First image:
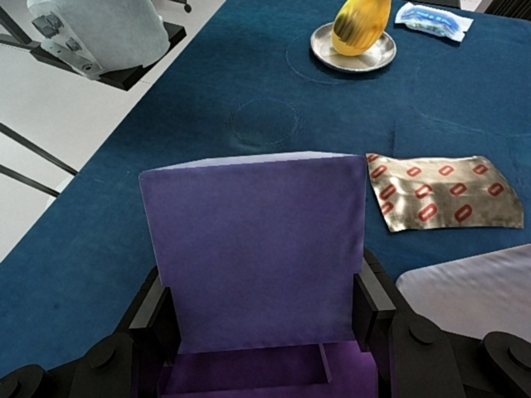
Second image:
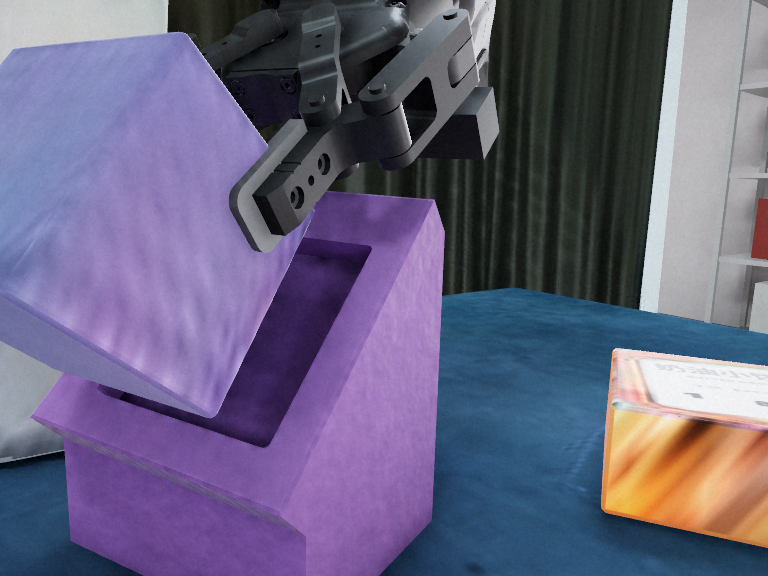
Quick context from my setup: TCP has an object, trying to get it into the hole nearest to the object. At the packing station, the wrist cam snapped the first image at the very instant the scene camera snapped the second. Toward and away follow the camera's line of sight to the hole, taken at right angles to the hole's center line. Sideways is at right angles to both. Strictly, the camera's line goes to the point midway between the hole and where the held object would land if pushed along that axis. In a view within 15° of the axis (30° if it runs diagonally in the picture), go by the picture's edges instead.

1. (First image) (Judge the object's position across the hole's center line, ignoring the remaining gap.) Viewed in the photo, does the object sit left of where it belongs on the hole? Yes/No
No

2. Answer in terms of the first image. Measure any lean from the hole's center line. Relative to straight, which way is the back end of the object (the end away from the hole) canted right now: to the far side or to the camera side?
Far side

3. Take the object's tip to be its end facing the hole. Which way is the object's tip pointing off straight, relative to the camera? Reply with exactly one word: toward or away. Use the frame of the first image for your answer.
toward

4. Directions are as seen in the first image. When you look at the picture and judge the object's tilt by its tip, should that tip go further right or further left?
The tip should go further right.

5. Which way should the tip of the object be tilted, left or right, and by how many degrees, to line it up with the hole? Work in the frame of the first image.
Right, 2 degrees

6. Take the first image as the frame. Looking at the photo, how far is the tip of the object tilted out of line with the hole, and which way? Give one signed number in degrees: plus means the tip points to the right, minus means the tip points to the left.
-2°
